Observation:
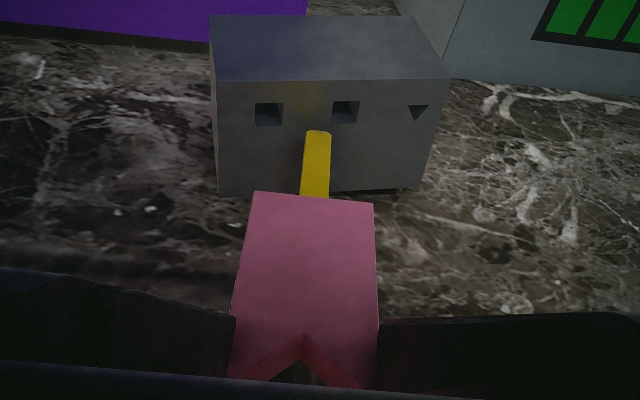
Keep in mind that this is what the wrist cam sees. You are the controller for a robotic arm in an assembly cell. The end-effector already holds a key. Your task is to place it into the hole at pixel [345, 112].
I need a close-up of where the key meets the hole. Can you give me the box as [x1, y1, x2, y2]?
[220, 50, 390, 220]
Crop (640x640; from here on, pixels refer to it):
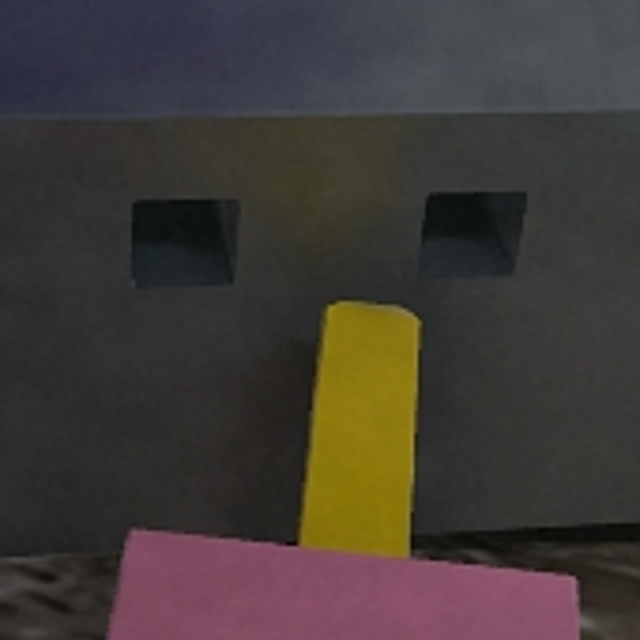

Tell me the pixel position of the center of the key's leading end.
(368, 329)

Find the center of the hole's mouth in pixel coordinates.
(471, 235)

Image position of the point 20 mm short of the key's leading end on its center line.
(355, 492)

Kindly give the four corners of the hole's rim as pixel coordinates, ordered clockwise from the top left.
(427, 193), (529, 191), (513, 276), (415, 279)

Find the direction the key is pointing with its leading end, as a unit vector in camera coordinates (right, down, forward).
[0.04, -0.63, 0.78]

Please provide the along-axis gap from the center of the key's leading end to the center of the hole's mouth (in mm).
6

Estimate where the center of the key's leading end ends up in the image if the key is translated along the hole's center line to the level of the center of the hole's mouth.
(354, 281)

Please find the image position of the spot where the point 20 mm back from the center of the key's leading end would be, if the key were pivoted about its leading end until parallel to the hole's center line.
(423, 511)

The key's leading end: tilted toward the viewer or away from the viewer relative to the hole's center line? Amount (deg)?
9° away

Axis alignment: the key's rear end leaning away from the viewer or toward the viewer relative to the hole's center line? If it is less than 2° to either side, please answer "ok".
toward

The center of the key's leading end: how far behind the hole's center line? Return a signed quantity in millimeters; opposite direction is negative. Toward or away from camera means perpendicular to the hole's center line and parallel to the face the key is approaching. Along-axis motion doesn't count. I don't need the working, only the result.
0

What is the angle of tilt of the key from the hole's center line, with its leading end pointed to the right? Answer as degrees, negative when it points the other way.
11

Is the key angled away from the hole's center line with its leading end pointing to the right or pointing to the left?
right
